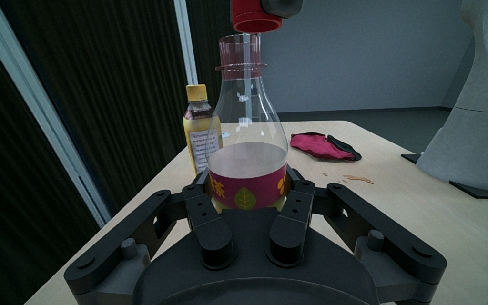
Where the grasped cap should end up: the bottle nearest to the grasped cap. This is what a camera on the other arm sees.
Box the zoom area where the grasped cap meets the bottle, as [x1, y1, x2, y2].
[190, 0, 320, 130]
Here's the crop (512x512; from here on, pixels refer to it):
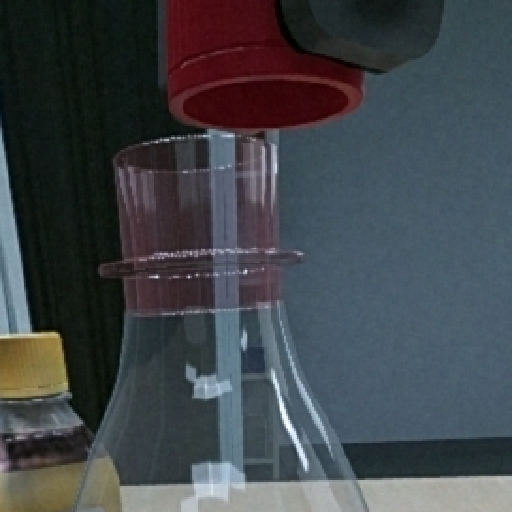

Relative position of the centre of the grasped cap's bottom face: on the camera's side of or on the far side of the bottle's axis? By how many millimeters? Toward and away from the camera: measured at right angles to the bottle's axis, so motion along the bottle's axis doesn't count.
4.1 mm to the far side

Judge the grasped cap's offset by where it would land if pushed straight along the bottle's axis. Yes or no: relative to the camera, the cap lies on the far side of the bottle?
Yes

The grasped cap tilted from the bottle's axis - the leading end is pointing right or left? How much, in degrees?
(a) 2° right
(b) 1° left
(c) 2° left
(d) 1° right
c

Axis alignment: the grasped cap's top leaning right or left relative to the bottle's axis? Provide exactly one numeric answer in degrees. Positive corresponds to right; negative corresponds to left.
2

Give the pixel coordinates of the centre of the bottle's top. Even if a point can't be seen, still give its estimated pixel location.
[195, 154]

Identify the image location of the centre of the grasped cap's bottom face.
[264, 106]

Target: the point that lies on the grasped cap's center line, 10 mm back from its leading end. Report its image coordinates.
[266, 21]

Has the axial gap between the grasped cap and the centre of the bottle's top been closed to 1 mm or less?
No

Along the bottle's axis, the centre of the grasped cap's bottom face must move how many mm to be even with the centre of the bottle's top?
6.2 mm

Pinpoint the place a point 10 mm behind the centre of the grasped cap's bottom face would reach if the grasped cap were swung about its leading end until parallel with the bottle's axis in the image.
[264, 21]

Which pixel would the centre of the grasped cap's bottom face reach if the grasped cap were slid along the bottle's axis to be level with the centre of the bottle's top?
[265, 155]
